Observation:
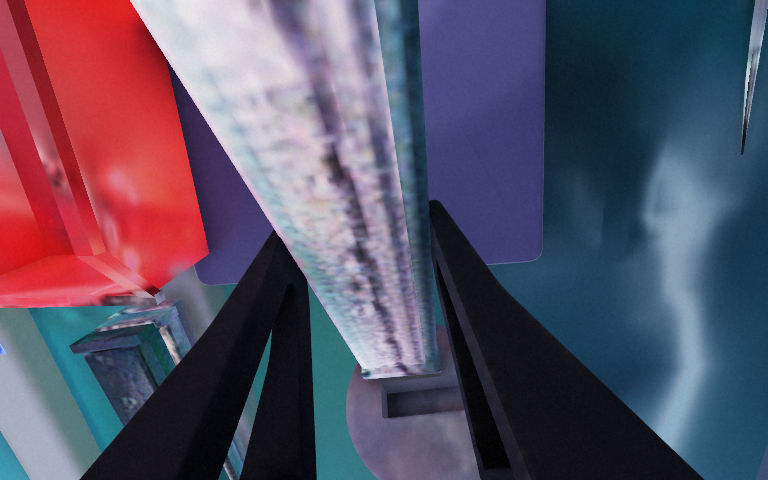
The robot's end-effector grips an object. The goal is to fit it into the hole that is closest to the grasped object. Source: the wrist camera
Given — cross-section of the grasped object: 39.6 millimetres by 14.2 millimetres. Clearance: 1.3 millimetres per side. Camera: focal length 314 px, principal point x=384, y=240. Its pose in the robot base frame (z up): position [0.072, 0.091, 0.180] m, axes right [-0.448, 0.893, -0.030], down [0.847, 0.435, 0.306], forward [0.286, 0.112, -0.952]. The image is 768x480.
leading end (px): x=401, y=362
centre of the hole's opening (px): x=422, y=395
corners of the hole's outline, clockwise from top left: x=380, y=383, x=461, y=373, x=469, y=409, x=382, y=418
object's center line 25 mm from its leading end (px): x=395, y=344
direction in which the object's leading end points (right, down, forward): [0.15, 0.63, 0.76]
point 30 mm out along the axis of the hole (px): x=416, y=374
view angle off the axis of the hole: 17°
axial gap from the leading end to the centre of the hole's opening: 7.4 mm
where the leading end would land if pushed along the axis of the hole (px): x=403, y=367
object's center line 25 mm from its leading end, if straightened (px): x=393, y=341

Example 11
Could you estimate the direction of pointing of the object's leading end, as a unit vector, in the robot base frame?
[0.69, 0.49, -0.54]

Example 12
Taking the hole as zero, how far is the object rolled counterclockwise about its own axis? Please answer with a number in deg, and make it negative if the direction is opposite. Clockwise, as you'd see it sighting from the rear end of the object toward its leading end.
-1

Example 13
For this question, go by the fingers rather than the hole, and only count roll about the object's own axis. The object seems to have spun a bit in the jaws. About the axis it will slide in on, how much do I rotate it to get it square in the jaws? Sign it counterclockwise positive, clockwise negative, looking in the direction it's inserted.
2°

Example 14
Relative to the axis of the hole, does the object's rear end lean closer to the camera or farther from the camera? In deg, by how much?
3° closer

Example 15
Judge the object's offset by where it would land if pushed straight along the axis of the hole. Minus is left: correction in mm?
5.1 mm

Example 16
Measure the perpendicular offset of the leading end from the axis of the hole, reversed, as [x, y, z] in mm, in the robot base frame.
[0.8, 11.2, 13.2]

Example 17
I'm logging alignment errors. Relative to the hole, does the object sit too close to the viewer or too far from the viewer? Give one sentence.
It sits too far from the viewer.

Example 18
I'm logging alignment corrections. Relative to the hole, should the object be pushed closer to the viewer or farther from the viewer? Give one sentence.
It should be pushed closer to the viewer.

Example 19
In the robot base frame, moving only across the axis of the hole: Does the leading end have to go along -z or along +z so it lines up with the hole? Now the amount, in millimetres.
13.2 mm +z

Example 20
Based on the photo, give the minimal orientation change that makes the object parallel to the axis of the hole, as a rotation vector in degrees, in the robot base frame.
[2, -2, 1]
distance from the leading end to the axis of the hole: 17.3 mm
